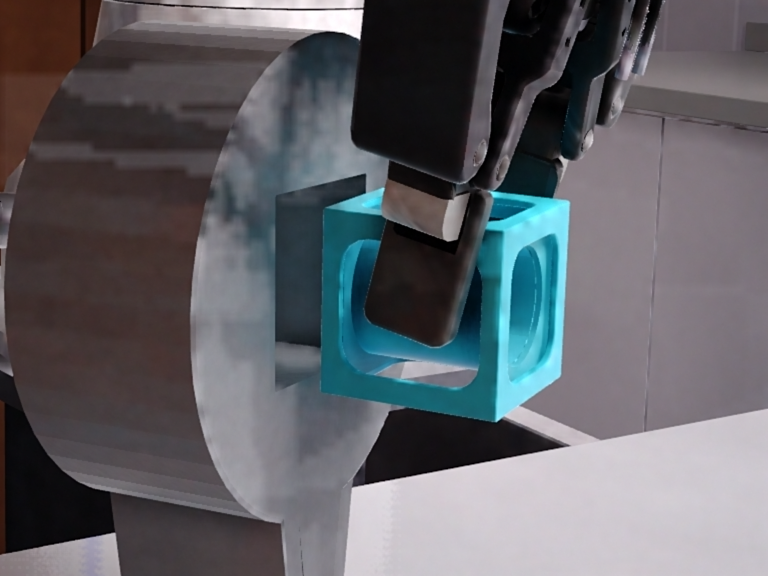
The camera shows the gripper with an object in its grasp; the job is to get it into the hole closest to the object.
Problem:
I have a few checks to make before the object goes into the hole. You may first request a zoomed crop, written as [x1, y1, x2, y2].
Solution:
[180, 20, 630, 470]
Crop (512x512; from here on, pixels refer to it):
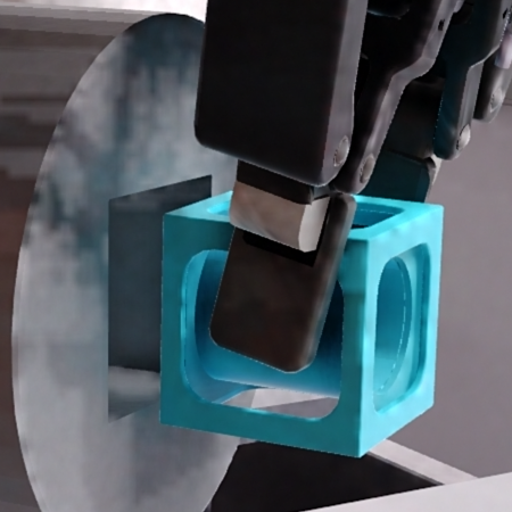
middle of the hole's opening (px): [161, 294]
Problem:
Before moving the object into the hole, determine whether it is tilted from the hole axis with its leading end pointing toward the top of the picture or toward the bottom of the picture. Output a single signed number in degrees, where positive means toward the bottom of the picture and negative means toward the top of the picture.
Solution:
-1
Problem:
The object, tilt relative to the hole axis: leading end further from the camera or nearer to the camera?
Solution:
nearer
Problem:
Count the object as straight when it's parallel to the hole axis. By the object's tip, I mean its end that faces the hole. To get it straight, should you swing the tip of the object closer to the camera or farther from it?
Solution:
farther
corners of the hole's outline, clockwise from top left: [108, 199], [212, 167], [209, 379], [107, 430]
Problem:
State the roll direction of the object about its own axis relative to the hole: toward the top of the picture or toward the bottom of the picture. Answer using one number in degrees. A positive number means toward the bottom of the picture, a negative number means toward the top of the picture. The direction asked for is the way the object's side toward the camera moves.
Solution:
1
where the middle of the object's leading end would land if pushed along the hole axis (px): [181, 296]
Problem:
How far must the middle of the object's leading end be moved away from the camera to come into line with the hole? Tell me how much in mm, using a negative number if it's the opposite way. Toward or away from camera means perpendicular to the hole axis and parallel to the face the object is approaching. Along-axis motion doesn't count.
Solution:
-9.3
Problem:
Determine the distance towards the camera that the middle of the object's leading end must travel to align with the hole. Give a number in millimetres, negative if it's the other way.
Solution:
9.3
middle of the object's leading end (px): [206, 299]
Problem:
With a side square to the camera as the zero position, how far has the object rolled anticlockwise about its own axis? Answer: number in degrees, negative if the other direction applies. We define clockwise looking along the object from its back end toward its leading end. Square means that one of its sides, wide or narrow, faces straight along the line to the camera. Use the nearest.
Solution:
16
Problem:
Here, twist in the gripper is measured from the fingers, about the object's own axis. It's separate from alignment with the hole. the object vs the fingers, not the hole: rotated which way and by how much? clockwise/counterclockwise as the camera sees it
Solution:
counterclockwise, 2°
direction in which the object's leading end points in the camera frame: [-0.91, -0.13, 0.40]
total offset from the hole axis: 9.3 mm
